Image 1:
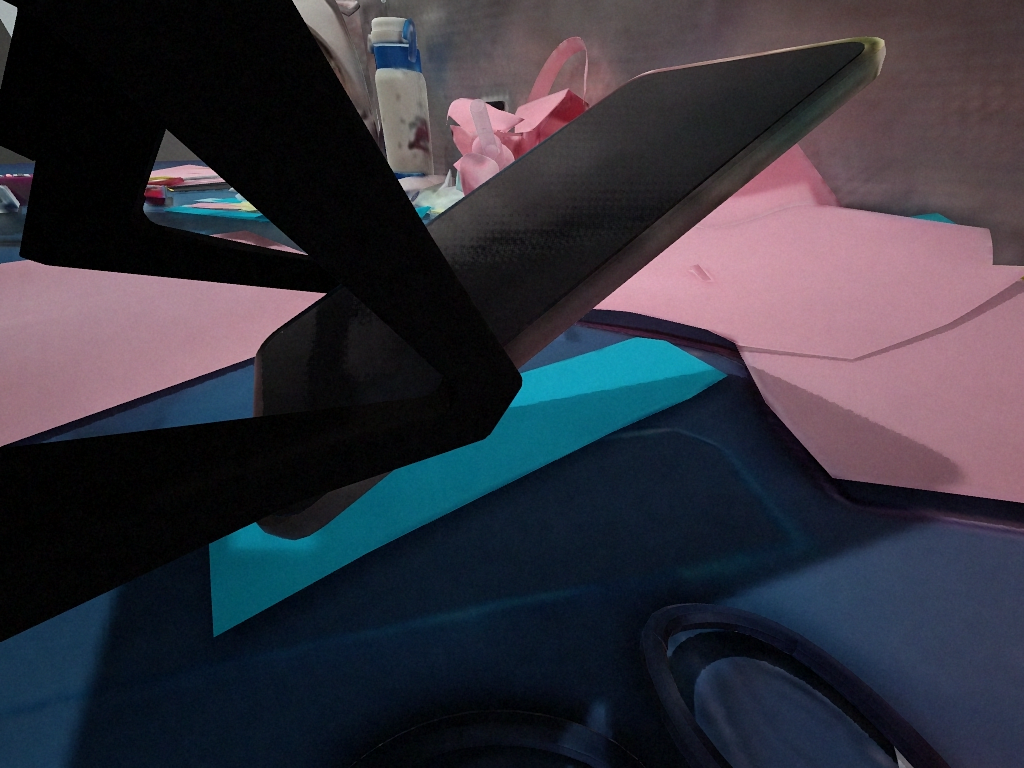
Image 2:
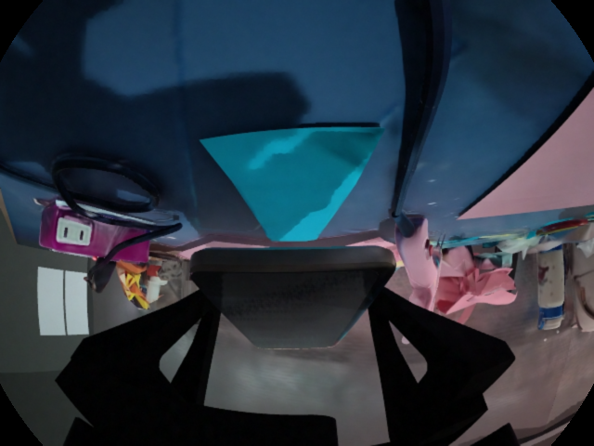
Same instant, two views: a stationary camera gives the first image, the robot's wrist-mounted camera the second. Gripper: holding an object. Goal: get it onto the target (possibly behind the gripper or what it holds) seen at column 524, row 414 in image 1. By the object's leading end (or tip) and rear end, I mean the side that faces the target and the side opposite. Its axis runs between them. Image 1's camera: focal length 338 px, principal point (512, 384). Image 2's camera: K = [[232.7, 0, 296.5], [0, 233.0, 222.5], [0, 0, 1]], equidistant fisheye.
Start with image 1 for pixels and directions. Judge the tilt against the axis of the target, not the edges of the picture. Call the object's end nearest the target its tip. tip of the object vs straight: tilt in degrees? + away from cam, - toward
+16°

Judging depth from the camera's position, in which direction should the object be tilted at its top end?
Away from the camera's position

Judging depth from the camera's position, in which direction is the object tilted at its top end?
Toward the camera's position

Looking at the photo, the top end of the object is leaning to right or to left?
left

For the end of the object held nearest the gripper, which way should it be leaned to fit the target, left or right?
right
